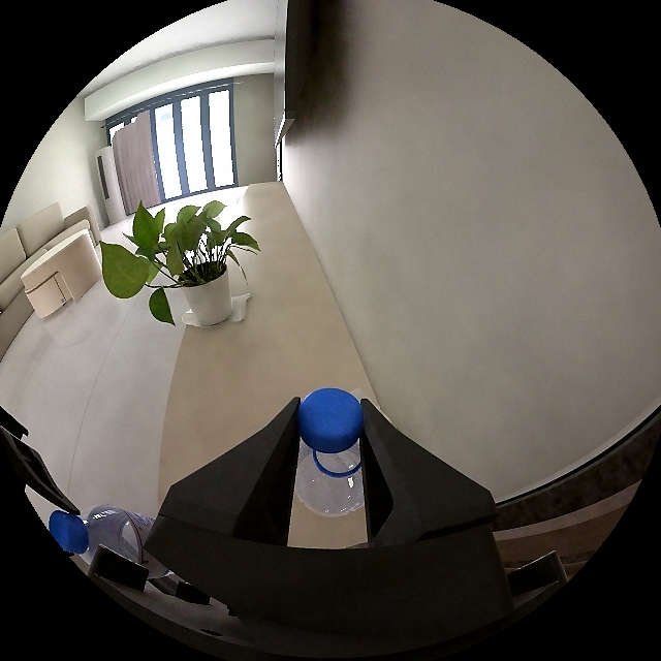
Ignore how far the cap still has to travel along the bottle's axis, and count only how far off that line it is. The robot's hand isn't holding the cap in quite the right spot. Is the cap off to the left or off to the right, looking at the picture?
It's off to the left.

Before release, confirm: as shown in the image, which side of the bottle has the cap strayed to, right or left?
Left

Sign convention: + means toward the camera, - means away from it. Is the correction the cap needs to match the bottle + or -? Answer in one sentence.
The correction is +.

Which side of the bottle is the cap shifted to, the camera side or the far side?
The far side, 3.4 mm.

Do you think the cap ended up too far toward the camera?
No

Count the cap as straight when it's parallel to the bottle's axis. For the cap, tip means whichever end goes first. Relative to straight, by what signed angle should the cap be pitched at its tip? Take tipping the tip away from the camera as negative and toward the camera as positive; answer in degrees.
-8.8°
